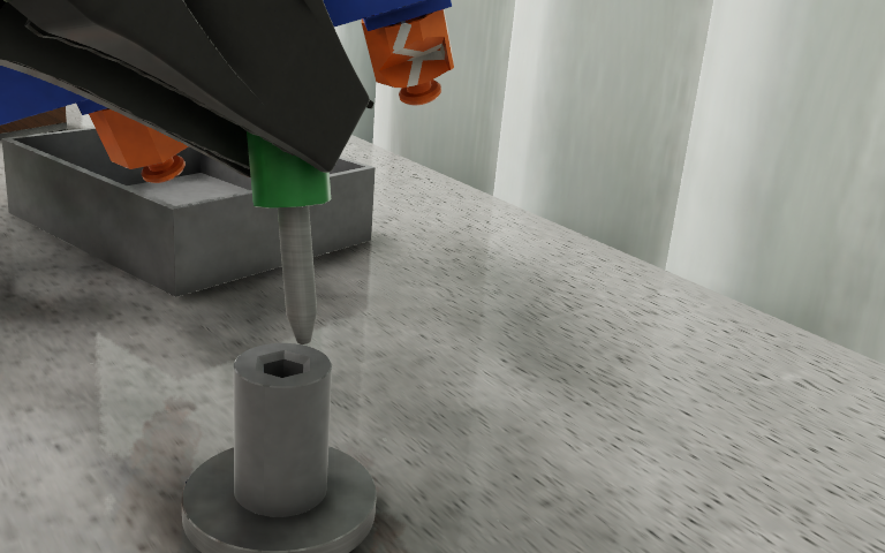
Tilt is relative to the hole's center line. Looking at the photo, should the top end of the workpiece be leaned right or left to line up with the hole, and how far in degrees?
Right, 6°
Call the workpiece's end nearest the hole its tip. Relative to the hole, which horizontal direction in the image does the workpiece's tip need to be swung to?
Left
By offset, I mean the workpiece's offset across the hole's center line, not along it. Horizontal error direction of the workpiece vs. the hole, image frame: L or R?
R
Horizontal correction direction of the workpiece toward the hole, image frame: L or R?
L
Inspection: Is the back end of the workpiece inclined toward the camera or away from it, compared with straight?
The back end is inclined 11° away from the camera.
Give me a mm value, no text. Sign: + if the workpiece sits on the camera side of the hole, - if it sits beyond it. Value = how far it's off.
-2.3
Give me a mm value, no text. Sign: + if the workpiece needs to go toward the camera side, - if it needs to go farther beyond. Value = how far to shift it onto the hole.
2.3
